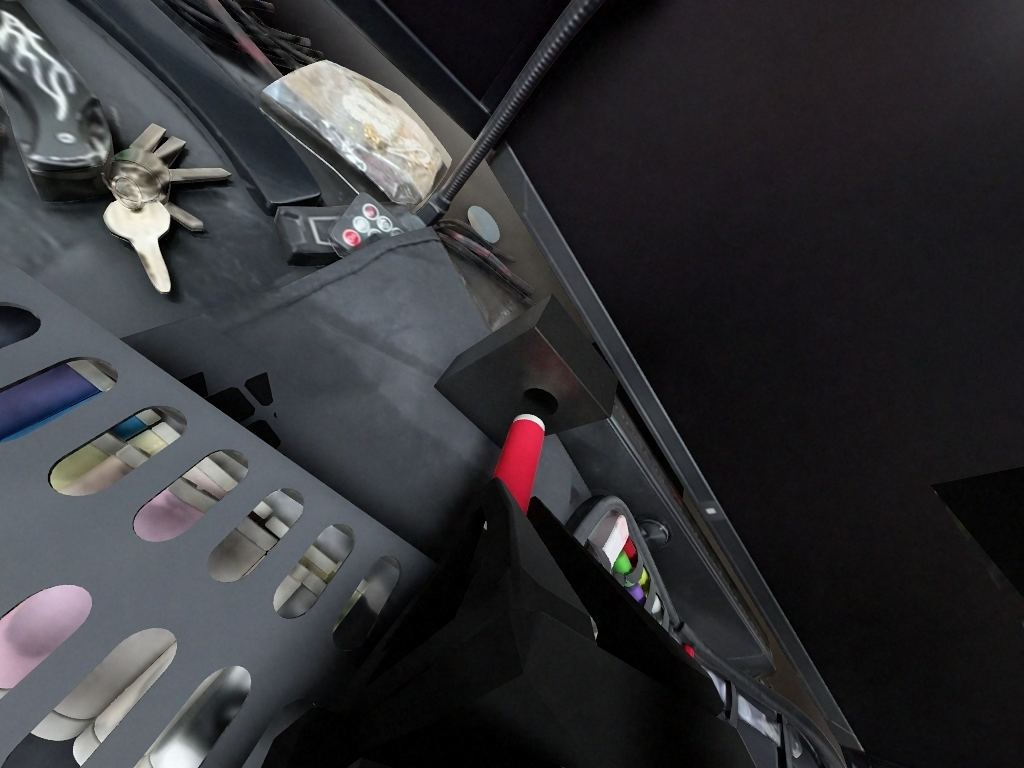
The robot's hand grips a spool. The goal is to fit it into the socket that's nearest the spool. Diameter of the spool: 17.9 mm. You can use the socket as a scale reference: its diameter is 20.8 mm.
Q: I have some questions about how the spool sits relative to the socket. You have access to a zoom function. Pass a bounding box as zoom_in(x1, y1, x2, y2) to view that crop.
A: zoom_in(440, 360, 610, 530)
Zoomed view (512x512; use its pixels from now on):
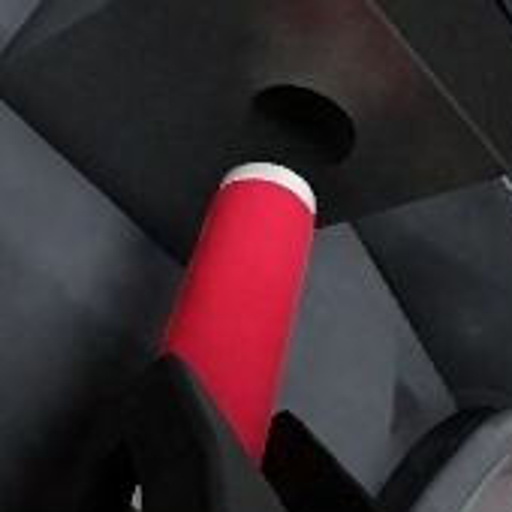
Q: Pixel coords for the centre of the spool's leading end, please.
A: (267, 198)
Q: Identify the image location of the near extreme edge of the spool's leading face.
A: (281, 164)
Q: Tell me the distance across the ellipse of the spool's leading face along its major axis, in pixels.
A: 97 px
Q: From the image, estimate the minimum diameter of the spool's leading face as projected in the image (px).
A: 69 px
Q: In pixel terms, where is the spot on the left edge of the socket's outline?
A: (247, 105)
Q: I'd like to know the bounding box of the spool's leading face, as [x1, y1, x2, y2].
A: [220, 161, 316, 233]
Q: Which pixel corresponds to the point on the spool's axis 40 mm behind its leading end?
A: (212, 388)
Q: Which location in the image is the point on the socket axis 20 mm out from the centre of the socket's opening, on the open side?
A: (266, 209)
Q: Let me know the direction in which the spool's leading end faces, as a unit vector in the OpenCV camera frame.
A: [0.24, -0.58, 0.78]
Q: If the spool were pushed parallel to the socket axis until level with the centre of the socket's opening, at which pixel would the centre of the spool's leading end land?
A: (294, 133)
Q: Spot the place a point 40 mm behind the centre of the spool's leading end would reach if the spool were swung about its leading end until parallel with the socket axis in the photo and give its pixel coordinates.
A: (184, 399)
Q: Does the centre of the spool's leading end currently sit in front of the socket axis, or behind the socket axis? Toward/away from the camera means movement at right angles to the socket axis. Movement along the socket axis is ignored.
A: behind
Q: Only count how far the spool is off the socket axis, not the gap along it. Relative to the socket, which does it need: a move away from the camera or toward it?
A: toward
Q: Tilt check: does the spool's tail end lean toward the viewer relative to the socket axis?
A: yes
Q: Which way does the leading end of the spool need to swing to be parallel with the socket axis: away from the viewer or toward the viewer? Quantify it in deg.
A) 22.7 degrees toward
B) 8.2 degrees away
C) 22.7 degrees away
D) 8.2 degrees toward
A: D
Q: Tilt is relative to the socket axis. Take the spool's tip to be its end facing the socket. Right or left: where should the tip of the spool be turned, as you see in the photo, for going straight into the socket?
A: right
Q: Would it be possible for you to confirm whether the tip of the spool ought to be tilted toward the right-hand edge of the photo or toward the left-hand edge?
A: It ought to be tilted toward the right-hand edge.
